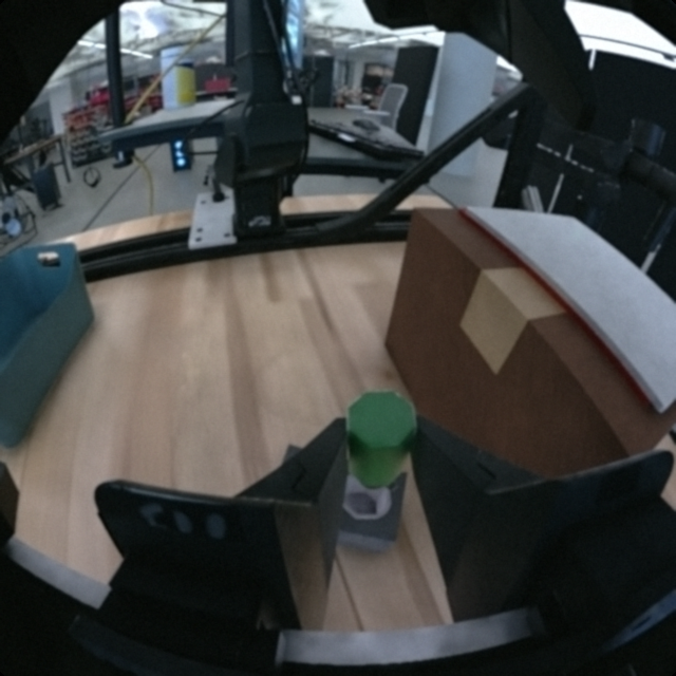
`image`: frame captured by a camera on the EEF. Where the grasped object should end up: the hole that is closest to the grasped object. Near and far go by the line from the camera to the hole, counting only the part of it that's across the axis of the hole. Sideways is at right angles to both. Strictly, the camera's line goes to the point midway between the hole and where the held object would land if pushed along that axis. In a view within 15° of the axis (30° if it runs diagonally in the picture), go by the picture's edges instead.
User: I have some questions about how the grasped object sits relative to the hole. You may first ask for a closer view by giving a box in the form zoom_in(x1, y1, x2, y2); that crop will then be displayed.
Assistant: zoom_in(270, 390, 420, 540)
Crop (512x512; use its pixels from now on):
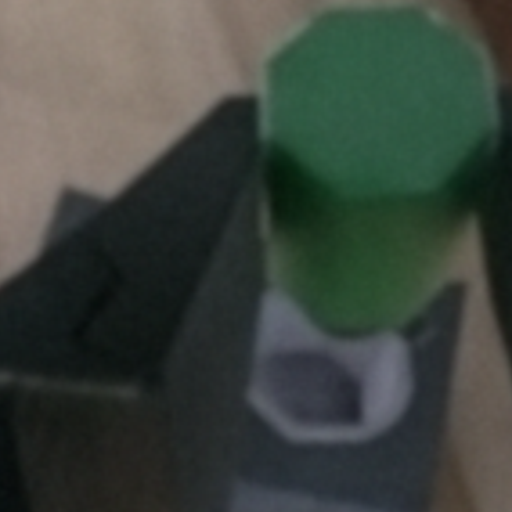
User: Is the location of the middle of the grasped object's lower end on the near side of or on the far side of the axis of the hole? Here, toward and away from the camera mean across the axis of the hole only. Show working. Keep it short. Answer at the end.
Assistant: Bottom at (353, 292), hole at (324, 359)
Gap along the axis ≈ 31.3 mm
Pushed straight in, it lands at (318, 368)
Its miss has a component of 10.8 px to the near side
Scale that way ≈ 6.37 px/mm
Offset = 10.8 / 6.37 = 1.7 mm
=> near side
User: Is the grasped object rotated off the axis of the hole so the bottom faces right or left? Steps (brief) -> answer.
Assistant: Bottom at (353, 292)
30 mm back along its center line: (368, 181)
If it were straight, that would be at (401, 182)
The difference has a component of 30.6 px left
At about 10.16 px/mm, that's 30.6 / 10.16 = 3.0 mm
Its rear end leans asin(3.0 / 30) = 6° that way, so its bottom points right
=> right
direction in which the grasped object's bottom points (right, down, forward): [0.04, 0.71, 0.70]
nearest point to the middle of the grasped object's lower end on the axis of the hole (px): (360, 282)
